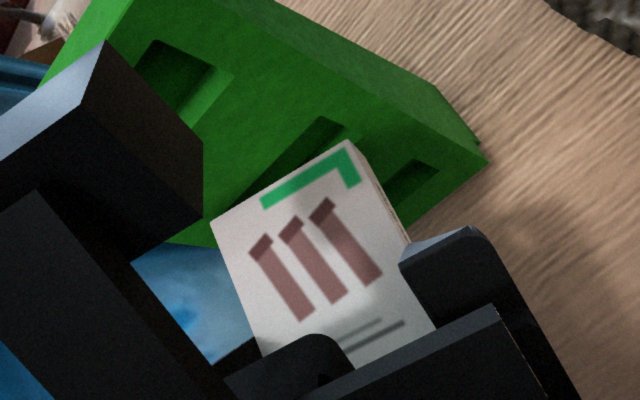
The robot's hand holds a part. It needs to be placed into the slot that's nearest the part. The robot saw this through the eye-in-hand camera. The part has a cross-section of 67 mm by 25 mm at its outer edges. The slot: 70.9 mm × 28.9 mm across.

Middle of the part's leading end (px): (287, 187)
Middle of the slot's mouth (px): (285, 181)
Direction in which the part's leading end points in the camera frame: [-0.42, -0.85, 0.33]
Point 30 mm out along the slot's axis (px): (312, 239)
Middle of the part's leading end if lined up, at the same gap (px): (288, 188)
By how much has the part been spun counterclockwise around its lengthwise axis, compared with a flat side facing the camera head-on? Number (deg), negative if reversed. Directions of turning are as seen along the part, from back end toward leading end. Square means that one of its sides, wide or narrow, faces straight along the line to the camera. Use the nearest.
15
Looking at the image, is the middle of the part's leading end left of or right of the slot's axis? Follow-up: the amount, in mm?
Left, 0.2 mm
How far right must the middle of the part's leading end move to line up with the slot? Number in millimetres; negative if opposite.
0.2
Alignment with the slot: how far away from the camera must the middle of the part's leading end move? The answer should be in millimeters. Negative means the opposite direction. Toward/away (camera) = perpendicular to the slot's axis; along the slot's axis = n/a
0.4
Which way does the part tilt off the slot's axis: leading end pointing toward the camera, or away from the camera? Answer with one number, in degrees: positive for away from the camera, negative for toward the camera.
-10
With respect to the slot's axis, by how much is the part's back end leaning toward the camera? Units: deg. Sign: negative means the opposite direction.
-10
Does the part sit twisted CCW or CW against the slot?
It sits twisted 17° CW.
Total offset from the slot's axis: 0.4 mm
